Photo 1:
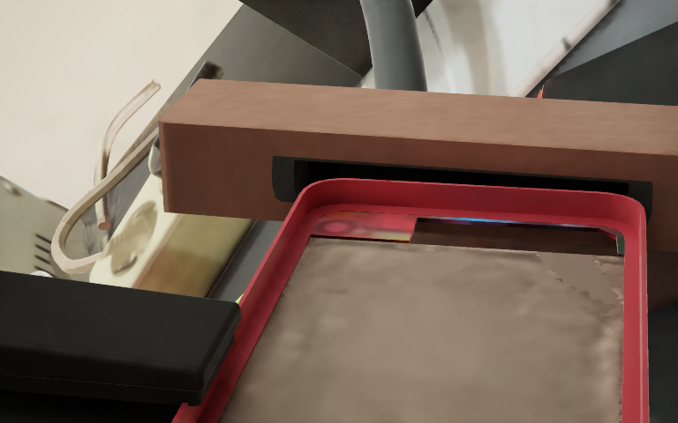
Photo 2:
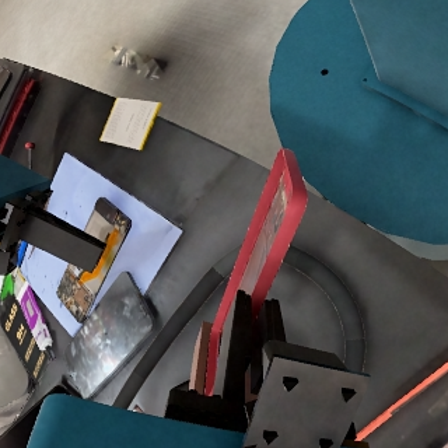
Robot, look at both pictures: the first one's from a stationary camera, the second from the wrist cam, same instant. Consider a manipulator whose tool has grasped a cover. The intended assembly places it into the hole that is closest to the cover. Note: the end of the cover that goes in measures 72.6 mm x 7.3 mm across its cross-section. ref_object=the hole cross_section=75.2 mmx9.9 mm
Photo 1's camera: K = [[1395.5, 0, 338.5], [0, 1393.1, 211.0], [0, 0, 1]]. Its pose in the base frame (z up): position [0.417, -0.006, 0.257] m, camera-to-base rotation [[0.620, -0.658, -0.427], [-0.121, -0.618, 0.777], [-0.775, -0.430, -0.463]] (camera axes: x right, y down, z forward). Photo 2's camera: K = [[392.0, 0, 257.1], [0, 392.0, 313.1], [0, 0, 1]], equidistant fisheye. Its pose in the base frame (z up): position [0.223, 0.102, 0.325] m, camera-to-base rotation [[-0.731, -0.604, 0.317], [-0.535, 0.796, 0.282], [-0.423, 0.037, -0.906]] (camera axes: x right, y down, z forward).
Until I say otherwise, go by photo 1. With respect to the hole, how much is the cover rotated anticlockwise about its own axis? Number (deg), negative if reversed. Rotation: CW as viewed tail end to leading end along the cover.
+1
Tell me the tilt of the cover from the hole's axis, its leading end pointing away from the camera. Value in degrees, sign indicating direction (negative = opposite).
0
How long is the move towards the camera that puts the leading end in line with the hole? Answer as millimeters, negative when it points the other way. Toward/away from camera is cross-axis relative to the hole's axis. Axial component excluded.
-3.9
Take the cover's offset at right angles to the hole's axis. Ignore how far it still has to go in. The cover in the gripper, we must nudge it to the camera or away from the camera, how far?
Away from the camera, 3.9 mm.
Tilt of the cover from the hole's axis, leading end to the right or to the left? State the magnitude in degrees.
1° left
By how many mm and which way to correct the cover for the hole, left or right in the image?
4.0 mm left
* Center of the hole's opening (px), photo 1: [457, 191]
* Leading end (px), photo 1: [473, 199]
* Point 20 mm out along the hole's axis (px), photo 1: [444, 227]
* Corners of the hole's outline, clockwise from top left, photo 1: [293, 159], [629, 183], [626, 224], [294, 199]
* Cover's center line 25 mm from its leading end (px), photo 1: [460, 248]
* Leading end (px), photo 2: [211, 369]
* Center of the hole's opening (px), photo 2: [211, 384]
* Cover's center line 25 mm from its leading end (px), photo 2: [221, 345]
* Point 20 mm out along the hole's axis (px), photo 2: [218, 367]
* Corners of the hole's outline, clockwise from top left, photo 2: [209, 344], [221, 347], [215, 431], [200, 428]
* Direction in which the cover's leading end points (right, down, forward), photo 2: [-0.33, 0.72, 0.61]
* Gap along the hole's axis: 10.4 mm
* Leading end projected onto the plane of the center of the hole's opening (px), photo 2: [208, 378]
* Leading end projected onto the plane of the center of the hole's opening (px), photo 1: [479, 181]
